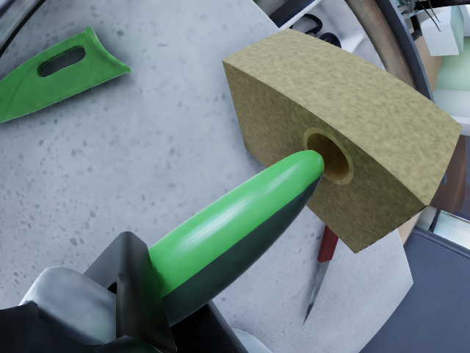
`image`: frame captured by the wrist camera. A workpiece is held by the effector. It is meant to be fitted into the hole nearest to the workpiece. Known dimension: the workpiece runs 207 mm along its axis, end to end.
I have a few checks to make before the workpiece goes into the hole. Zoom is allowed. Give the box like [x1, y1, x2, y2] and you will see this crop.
[130, 30, 410, 310]
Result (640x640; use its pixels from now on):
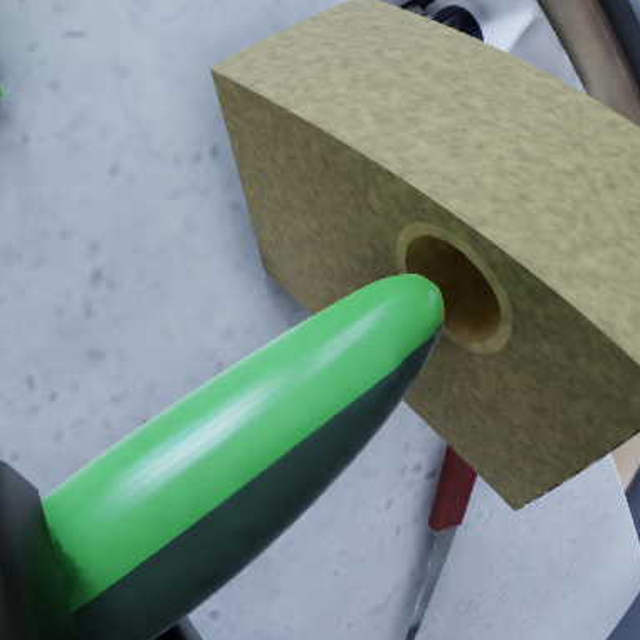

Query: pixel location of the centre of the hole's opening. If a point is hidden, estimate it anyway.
(450, 291)

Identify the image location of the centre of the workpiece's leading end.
(432, 287)

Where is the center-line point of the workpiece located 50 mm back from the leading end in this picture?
(109, 565)

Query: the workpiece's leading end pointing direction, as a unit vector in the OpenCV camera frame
[0.76, -0.63, 0.15]

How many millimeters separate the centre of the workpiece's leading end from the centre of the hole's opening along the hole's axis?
1.8 mm

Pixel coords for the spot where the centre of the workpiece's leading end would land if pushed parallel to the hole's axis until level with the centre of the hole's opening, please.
(441, 279)

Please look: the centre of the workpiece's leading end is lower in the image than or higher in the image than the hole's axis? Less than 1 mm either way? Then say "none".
Higher

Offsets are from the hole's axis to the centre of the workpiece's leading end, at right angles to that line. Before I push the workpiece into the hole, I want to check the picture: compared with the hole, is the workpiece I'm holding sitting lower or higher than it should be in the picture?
higher

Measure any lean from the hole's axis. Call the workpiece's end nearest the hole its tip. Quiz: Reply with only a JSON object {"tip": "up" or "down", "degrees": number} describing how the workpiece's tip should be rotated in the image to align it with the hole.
{"tip": "down", "degrees": 2}

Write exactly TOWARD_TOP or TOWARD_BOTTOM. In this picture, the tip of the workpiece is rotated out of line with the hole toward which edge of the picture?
TOWARD_TOP

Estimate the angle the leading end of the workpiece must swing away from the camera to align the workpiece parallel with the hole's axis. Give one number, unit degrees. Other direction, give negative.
+1

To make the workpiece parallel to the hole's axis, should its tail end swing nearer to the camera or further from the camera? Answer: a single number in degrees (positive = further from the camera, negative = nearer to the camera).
-1
